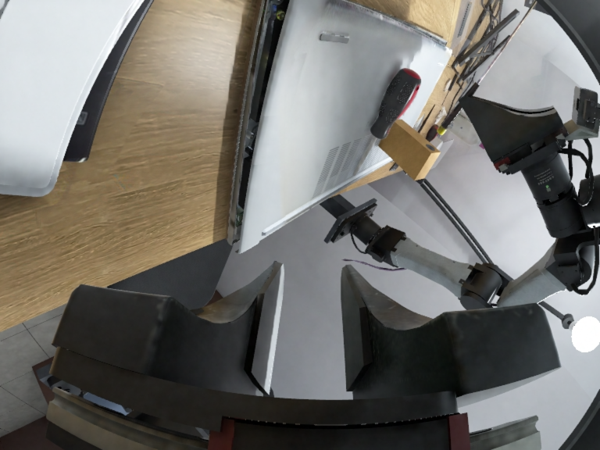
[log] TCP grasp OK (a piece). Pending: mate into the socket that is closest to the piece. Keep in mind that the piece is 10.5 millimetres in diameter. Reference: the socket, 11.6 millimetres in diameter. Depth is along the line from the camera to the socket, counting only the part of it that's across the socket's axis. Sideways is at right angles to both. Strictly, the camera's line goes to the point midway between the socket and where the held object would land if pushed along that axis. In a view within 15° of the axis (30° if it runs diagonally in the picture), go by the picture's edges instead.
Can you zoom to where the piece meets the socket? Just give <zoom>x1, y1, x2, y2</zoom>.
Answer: <zoom>380, 80, 480, 180</zoom>
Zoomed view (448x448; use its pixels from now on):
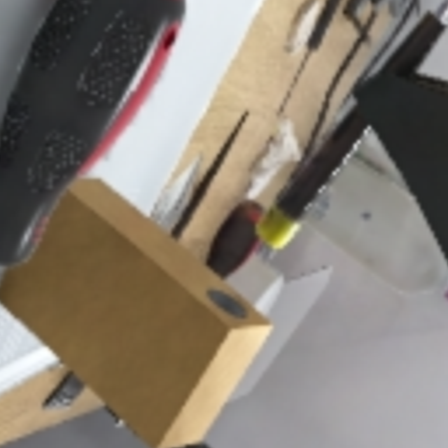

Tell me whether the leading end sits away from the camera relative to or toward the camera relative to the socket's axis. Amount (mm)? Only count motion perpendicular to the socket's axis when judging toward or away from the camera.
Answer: Hard to tell from this view: probably between 4.0 mm toward and 9.0 mm away. I'd look again from closer, or from another side.

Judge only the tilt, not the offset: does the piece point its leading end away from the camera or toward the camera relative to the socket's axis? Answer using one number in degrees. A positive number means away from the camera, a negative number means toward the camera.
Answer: 4.8

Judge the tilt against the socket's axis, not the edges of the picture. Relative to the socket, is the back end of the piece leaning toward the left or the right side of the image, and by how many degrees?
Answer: Toward the right side, 7.5 degrees

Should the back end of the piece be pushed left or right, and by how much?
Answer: Left, 7.5°

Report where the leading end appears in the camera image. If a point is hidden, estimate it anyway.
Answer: (267, 238)

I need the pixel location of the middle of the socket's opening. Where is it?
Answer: (227, 303)

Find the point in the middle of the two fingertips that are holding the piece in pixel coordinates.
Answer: (395, 68)

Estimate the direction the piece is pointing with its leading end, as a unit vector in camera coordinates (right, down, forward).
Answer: [-0.30, 0.52, 0.80]

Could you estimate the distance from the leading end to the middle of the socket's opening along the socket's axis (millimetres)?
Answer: 23.6 mm

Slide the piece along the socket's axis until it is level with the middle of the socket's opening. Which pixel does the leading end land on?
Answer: (230, 300)

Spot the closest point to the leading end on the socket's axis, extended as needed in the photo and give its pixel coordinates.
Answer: (264, 240)

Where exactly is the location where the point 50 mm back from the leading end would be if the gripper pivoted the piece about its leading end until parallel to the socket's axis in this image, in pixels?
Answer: (347, 97)
